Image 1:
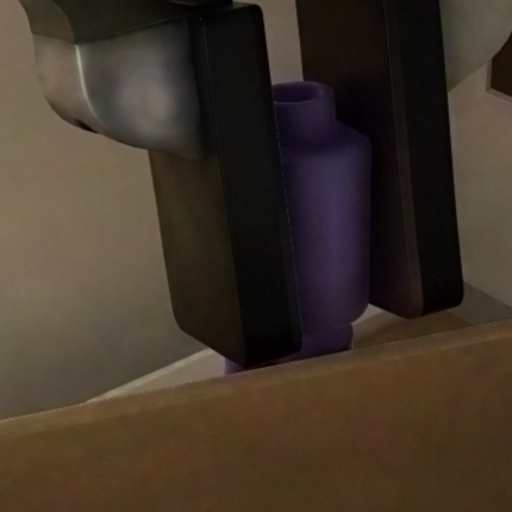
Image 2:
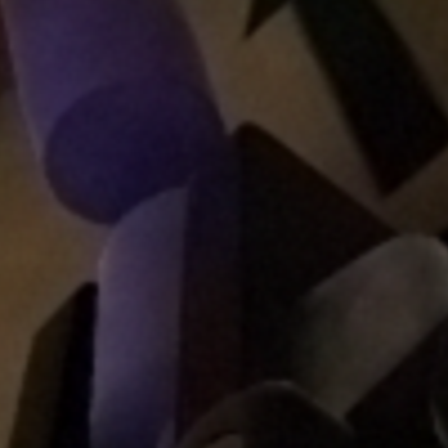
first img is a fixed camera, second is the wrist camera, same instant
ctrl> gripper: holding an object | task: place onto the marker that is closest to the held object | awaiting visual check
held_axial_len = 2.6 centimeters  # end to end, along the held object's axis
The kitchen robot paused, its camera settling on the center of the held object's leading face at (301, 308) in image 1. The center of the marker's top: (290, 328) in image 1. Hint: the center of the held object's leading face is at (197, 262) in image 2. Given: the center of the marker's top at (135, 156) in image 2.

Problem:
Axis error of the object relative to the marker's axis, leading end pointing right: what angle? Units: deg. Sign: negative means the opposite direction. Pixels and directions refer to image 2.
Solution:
+6
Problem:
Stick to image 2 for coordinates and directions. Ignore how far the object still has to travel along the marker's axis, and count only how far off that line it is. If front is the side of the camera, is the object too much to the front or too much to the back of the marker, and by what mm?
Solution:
Too much to the back, 6.5 mm.
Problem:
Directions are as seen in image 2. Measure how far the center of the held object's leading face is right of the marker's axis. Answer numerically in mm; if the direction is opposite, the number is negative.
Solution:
+2.4
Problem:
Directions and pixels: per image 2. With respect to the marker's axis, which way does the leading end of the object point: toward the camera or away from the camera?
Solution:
Away
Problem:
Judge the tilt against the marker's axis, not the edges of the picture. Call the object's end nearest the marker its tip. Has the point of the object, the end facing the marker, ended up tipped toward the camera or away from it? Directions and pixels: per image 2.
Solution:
Away from it
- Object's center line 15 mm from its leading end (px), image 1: (296, 188)
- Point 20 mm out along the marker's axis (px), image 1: (295, 184)
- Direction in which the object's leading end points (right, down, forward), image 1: [0.09, 0.86, 0.50]
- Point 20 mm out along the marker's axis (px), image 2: (182, 324)
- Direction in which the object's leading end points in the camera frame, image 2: [-0.04, -0.60, 0.80]
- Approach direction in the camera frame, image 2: [-0.16, -0.65, 0.74]
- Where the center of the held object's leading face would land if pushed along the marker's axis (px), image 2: (179, 206)
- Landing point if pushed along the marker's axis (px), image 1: (299, 360)
